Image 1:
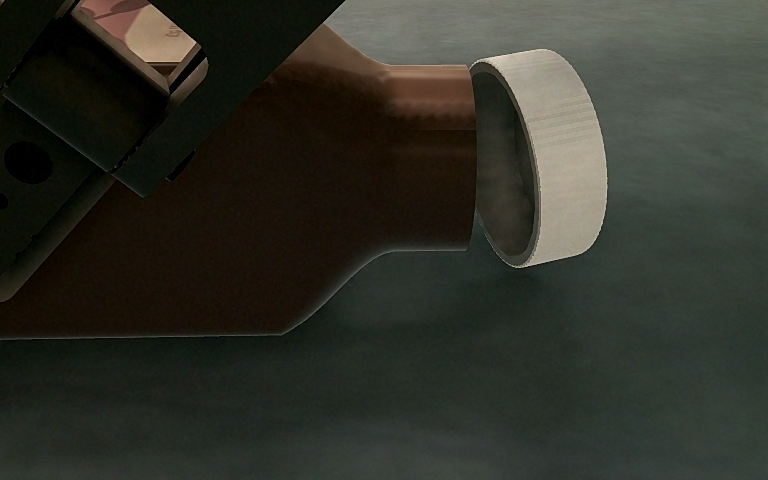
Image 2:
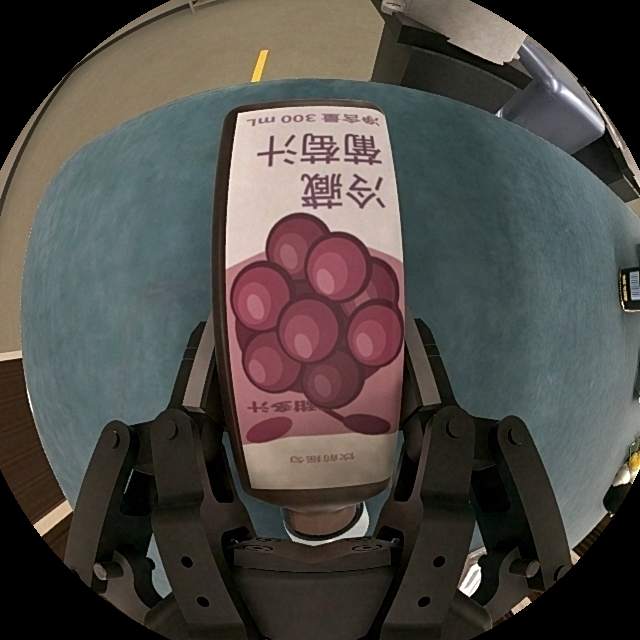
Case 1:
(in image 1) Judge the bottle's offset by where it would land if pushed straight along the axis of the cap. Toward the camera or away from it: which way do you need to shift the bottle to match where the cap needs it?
Away
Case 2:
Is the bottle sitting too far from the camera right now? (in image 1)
No
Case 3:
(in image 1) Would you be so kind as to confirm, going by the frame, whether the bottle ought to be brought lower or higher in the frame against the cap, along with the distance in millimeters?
Lower, 2.4 mm
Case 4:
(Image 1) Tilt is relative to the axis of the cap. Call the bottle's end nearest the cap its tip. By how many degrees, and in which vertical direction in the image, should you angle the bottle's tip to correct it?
11° up
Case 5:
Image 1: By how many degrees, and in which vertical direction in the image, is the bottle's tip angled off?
11° down
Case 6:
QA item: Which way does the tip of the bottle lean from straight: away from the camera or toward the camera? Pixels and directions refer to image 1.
The tip leans 10° toward the camera.
